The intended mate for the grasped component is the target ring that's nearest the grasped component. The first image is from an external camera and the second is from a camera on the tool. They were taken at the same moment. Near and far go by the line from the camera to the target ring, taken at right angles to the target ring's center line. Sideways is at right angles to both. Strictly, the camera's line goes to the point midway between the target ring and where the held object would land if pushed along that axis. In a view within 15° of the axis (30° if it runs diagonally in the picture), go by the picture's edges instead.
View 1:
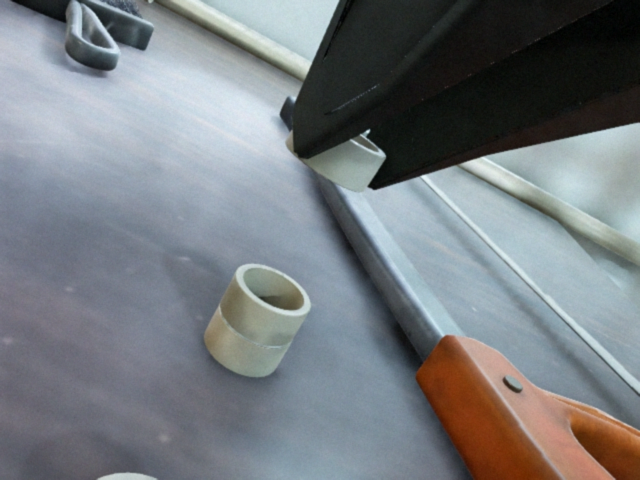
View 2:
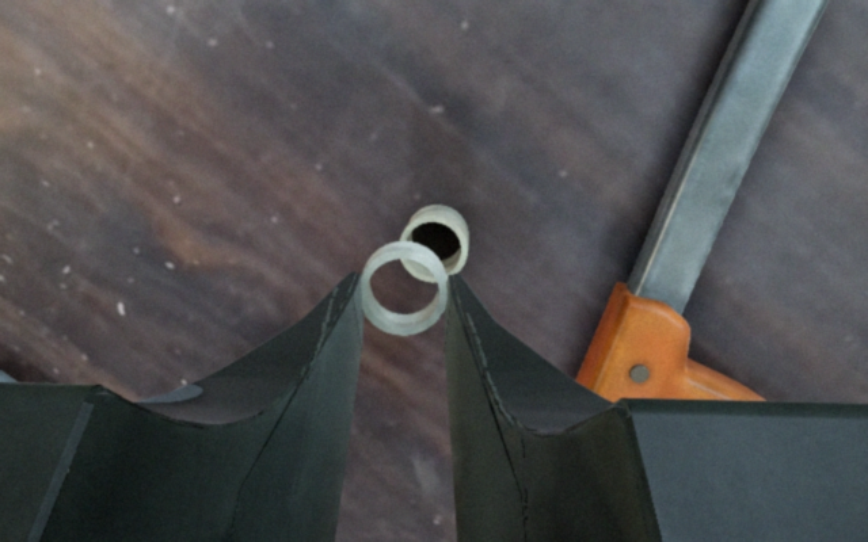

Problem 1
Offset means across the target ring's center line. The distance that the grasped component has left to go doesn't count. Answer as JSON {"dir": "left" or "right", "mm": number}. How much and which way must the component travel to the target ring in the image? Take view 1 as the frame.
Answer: {"dir": "right", "mm": 3}
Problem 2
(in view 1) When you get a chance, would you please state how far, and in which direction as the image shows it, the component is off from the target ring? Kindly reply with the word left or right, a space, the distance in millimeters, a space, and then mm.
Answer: left 3 mm
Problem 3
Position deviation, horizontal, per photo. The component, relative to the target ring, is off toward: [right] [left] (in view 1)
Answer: Left
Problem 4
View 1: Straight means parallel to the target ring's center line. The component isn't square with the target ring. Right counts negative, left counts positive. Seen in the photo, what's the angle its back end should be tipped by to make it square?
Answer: 3°
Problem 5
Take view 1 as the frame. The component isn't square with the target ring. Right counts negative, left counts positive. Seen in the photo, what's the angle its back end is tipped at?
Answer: -3°
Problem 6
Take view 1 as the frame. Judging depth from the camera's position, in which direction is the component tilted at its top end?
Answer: Away from the camera's position
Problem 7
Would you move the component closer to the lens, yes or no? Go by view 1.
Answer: No
